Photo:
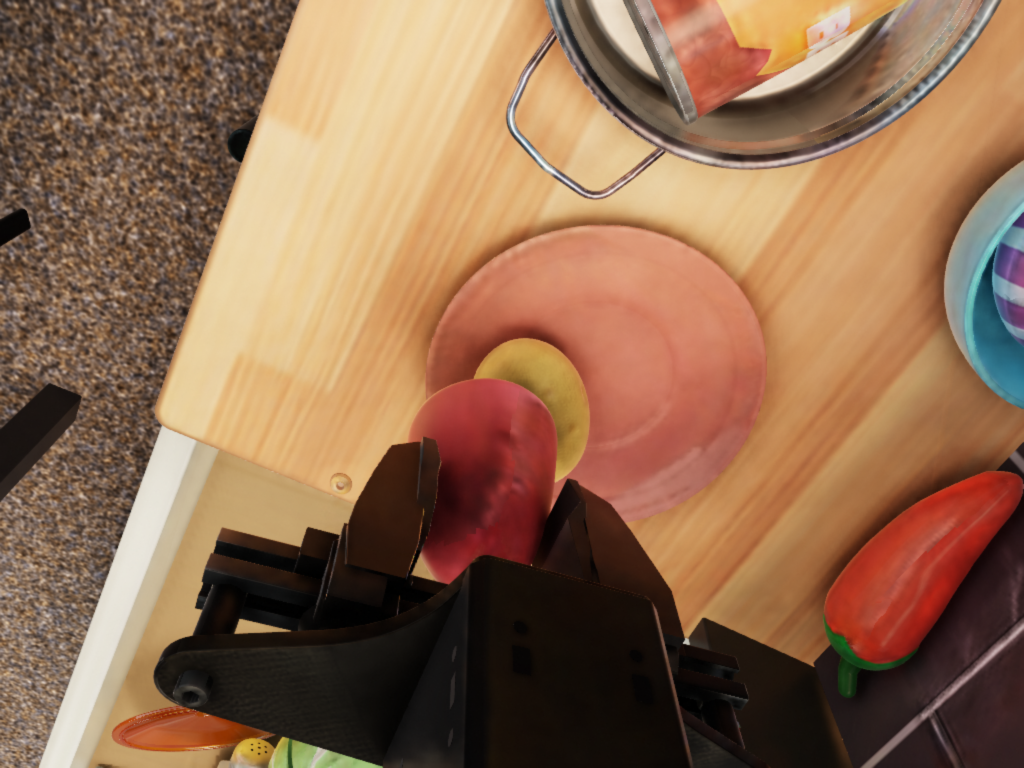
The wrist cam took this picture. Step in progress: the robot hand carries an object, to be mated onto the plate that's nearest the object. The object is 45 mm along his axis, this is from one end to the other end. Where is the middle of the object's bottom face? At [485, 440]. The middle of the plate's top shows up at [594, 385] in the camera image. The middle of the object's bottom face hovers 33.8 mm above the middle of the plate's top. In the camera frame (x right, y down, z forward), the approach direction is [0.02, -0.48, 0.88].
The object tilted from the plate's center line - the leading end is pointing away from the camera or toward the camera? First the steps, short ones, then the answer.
If it were straight, the object would be seen about 32° from end-on
It's seen about 41° from end-on
Its rear end leans 41 - 32 = 9° away from the camera, so its leading end points toward the camera
Final answer: toward

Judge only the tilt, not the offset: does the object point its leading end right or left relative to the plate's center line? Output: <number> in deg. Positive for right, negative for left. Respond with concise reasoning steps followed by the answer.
Leading end at [485, 440]
30 mm back along its center line: [479, 528]
If it were straight, that would be at [478, 512]
The difference has a component of 0.5 px left
At about 4.46 px/mm, that's 0.5 / 4.46 = 0.1 mm
Its rear end leans asin(0.1 / 30) = 0° that way
Final answer: 0

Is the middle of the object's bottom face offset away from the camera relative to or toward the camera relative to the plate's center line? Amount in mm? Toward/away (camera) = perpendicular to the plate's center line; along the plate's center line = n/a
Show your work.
Leading end at [485, 440], plate at [594, 385]
Gap along the axis ≈ 33.8 mm
Pushed straight on, it lands at [490, 377]
Its miss has a component of 10.6 px toward the camera
Scale that way ≈ 3.04 px/mm
Offset = 10.6 / 3.04 = 3.5 mm
Final answer: 3.5 mm toward

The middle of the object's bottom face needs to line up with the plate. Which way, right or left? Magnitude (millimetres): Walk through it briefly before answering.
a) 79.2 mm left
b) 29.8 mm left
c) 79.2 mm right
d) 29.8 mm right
Leading end at [485, 440], plate at [594, 385]
Gap along the axis ≈ 33.8 mm
Pushed straight on, it lands at [490, 377]
Its miss has a component of 103.0 px left
Scale that way ≈ 3.46 px/mm
Offset = 103.0 / 3.46 = 29.8 mm
Final answer: d

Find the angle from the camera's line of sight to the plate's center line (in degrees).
29

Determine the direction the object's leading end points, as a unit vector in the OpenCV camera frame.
[0.02, -0.61, 0.79]

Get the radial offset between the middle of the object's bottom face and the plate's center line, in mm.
30.0
